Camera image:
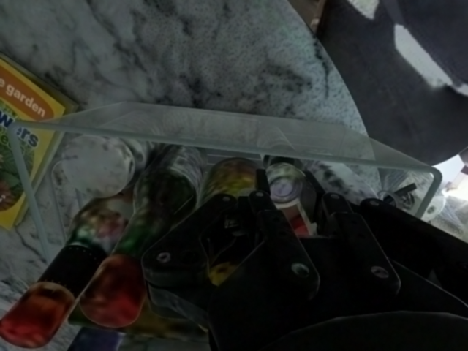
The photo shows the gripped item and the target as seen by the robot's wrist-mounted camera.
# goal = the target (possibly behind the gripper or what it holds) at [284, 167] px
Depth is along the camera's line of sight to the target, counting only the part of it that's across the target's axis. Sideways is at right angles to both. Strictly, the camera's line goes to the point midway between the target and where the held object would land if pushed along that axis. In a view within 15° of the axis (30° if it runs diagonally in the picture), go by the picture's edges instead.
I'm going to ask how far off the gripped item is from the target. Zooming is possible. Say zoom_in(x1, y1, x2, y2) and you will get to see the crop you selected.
zoom_in(230, 130, 330, 230)
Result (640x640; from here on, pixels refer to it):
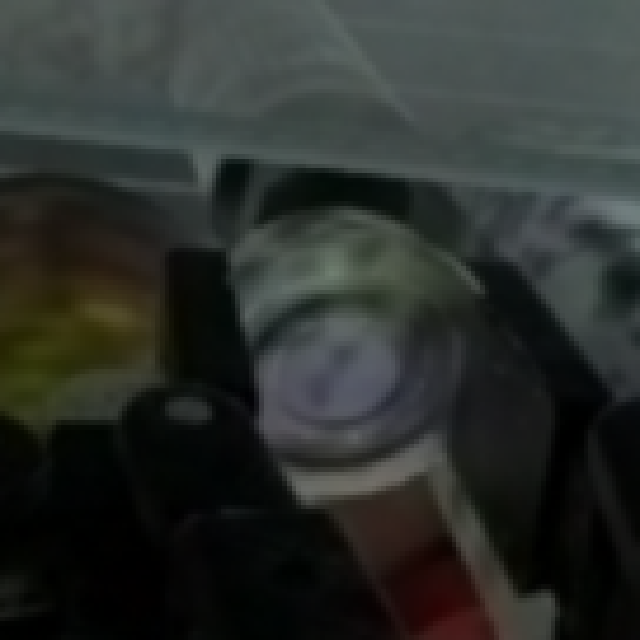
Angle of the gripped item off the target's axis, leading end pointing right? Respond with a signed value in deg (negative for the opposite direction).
5
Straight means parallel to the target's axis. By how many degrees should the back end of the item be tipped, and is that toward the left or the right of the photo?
5°, toward the right.
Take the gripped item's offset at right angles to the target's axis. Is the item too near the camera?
No
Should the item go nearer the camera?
Yes
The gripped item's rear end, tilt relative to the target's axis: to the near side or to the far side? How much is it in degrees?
Far side, 6 degrees
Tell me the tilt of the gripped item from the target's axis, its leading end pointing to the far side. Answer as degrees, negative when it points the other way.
-6
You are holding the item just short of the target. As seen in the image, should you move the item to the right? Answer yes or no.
Yes
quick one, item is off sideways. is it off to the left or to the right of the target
to the left
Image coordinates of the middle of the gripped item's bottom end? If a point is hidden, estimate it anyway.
(321, 311)
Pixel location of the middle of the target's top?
(345, 238)
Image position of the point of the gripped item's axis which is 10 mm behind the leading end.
(335, 360)
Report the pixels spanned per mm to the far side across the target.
7.5
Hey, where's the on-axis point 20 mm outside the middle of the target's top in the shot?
(382, 310)
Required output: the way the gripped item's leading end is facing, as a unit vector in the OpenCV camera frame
[0.02, -0.54, 0.84]
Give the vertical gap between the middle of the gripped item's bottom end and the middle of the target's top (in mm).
6.6 mm
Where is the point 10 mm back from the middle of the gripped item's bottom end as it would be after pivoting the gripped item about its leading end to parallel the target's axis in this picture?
(338, 350)
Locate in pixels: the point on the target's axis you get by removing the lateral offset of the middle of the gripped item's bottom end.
(357, 260)
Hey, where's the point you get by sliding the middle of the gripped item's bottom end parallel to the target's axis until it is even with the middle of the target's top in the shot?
(311, 287)
